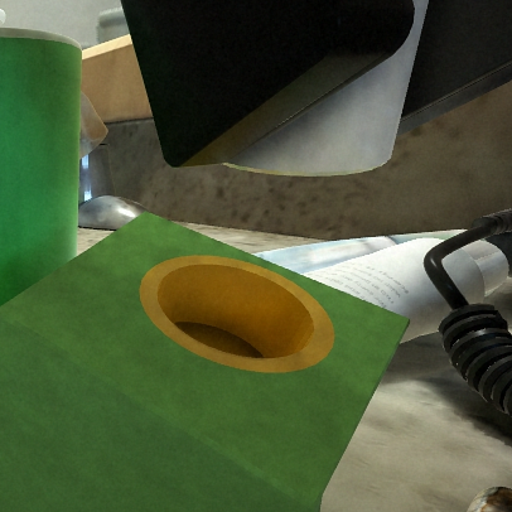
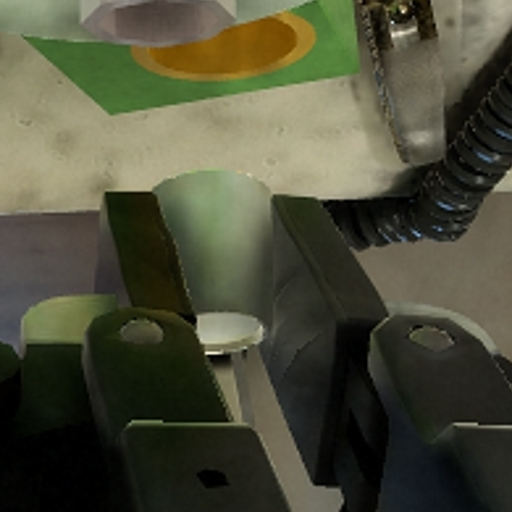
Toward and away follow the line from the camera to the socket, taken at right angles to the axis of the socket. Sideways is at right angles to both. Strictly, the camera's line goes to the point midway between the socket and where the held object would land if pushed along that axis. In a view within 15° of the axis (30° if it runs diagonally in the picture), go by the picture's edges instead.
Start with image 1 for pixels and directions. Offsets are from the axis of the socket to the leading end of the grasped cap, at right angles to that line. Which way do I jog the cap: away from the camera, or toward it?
away

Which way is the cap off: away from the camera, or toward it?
toward

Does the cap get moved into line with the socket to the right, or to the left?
right

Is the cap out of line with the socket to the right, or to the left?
left

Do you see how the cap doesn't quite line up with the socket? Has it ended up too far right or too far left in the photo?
It's ended up too far left.

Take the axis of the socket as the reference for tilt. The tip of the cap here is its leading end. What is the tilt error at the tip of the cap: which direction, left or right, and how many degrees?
Right, 11°

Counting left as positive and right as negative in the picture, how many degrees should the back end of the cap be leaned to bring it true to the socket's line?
-11°

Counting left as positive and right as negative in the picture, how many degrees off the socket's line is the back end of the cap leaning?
11°

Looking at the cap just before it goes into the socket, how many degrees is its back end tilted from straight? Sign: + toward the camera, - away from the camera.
-6°
